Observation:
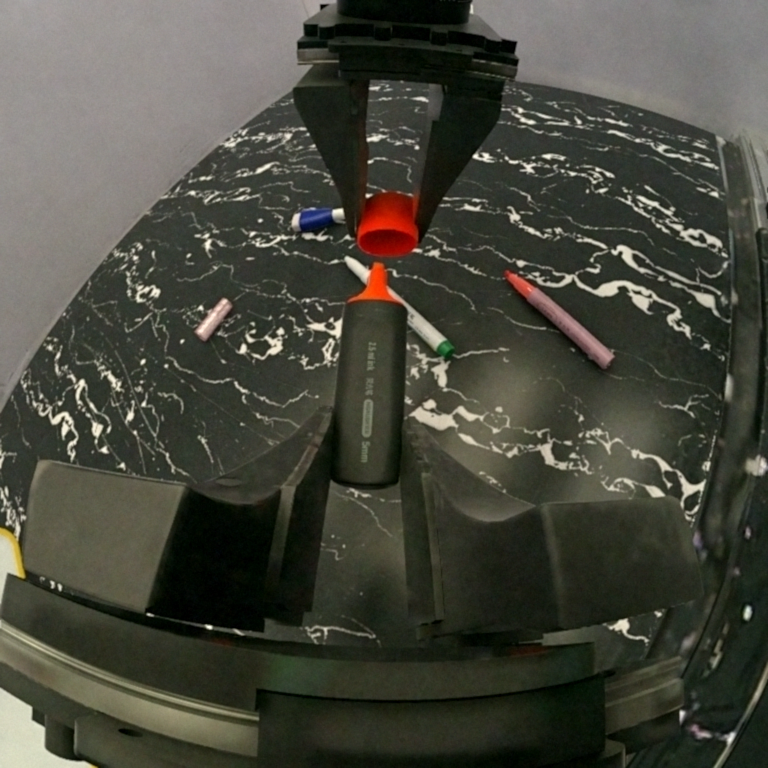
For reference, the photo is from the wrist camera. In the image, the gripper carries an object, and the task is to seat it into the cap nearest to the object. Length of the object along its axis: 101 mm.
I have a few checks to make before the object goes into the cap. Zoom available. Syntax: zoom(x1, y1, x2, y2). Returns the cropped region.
zoom(320, 220, 440, 340)
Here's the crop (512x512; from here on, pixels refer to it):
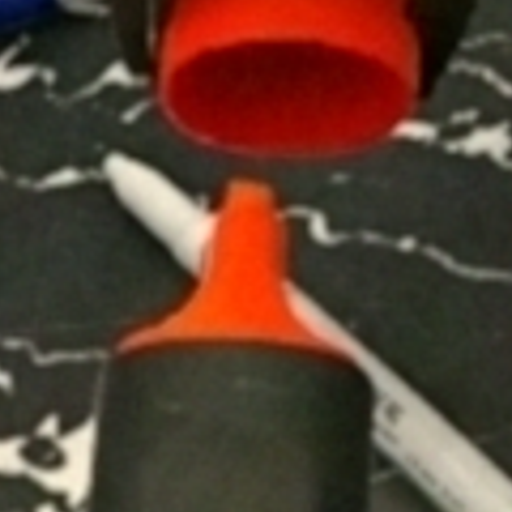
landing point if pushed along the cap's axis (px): [252, 164]

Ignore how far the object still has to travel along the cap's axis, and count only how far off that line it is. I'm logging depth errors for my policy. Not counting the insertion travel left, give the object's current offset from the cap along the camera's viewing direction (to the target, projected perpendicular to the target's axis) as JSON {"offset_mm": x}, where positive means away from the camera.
{"offset_mm": 10.1}

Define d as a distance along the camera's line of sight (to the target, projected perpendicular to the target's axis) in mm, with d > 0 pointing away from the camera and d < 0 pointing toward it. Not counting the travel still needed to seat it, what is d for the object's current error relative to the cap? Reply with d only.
10.1
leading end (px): [251, 182]
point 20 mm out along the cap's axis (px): [279, 229]
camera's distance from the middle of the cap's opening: 18.2 cm
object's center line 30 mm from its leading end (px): [234, 408]
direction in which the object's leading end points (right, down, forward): [0.05, -0.91, 0.42]

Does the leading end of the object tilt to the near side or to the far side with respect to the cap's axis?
near side

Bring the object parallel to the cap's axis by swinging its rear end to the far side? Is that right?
no
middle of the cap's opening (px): [288, 97]
